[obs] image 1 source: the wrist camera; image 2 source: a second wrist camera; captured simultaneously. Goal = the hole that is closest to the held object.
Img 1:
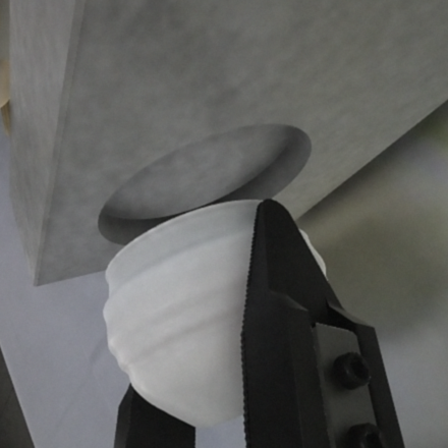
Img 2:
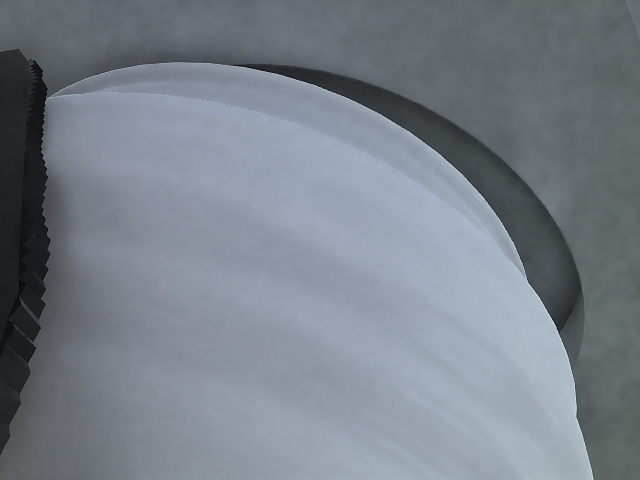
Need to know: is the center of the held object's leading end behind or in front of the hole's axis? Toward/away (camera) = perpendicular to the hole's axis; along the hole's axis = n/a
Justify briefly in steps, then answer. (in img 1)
Img 1: leading end at [197, 248], hole at [209, 196]
Img 2: leading end at [250, 304], hole at [305, 305]
Let g be the gap along the axis, d the offset away from img 1's camera, and s the offset to the right in img 1
s ≈ -9.0 mm
In img 1 it looks 12.6 mm out along the axis: 0.93 g + 0.37 d + 0.02 s = 12.6
In img 2 it looks -5.1 mm across the axis (right is positive): -0.99 d - 0.15 s = -5.1
Solving: g = 11.1 mm, d = 6.5 mm
Final answer: behind
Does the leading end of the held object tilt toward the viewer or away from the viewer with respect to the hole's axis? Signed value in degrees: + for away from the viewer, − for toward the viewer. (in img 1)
4
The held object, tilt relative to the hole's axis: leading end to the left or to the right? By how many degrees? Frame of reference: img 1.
1° right
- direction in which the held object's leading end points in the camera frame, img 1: [-0.36, -0.86, 0.36]
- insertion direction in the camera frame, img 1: [-0.38, -0.88, 0.28]
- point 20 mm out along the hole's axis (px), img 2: [247, 445]
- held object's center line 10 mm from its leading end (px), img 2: [219, 385]
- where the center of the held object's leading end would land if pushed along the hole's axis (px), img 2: [285, 233]
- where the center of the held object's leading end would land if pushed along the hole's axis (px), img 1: [183, 215]
